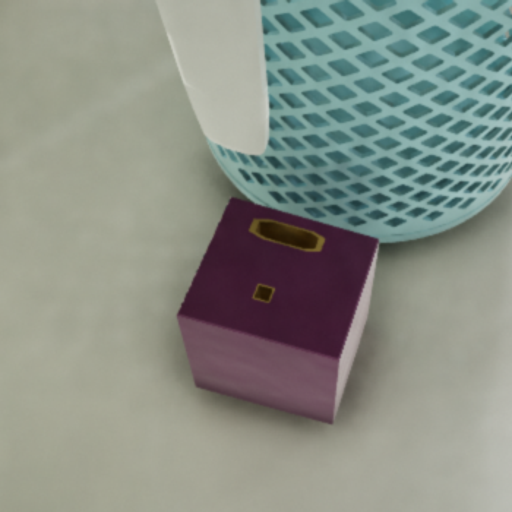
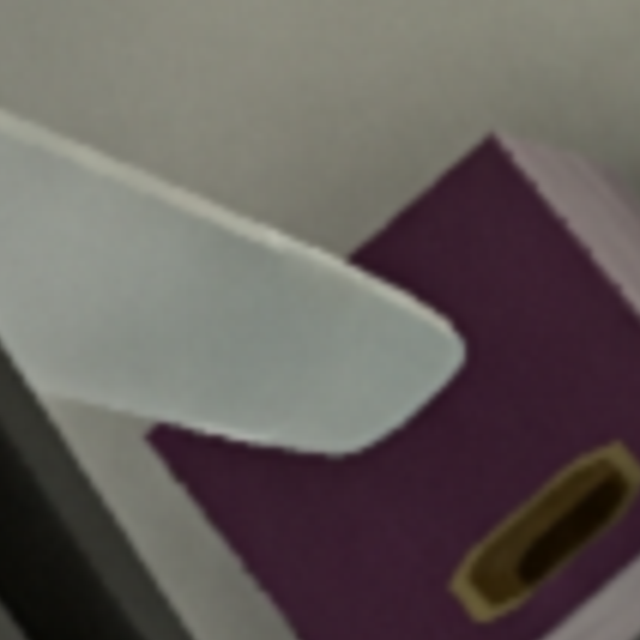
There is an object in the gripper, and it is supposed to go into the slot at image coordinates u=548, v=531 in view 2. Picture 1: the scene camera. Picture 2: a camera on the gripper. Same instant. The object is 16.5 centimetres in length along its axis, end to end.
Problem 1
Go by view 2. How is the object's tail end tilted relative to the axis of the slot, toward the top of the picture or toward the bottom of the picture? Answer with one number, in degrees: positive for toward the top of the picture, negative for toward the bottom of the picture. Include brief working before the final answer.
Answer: Leading end at (411, 394)
30 mm back along its center line: (177, 308)
If it were straight, that would be at (247, 390)
The difference has a component of 82.0 px toward the top of the picture
At about 21.0 px/mm, that's 82.0 / 21.0 = 3.9 mm
Its tail end leans asin(3.9 / 30) = 7° that way, so its leading end points toward the bottom of the picture
=> 7
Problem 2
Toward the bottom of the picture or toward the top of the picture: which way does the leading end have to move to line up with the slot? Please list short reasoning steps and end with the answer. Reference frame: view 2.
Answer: Leading end at (411, 394), slot at (548, 531)
Gap along the axis ≈ 32.7 mm
Pushed straight in, it lands at (549, 398)
Its miss has a component of 133.1 px toward the top of the picture
Scale that way ≈ 16.5 px/mm
Offset = 133.1 / 16.5 = 8.1 mm
=> Down
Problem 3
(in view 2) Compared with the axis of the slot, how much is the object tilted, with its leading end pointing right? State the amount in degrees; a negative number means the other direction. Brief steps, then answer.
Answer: Leading end at (411, 394)
30 mm back along its center line: (177, 308)
If it were straight, that would be at (247, 390)
The difference has a component of 74.6 px left
At about 19.93 px/mm, that's 74.6 / 19.93 = 3.7 mm
Its tail end leans asin(3.7 / 30) = 7° that way, so its leading end points right
=> 7
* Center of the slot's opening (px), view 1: (287, 234)
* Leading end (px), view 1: (238, 146)
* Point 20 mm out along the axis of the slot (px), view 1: (286, 173)
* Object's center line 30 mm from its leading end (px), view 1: (211, 31)
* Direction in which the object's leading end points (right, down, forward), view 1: [-0.14, 0.33, 0.93]
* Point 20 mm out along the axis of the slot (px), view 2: (467, 539)
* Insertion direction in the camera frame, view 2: [0.23, 0.14, 0.96]
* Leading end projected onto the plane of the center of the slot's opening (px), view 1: (248, 254)
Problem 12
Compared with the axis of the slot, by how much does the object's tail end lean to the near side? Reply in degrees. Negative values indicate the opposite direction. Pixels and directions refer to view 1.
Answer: 10
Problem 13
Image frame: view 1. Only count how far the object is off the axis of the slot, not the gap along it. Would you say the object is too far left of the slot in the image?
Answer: Yes
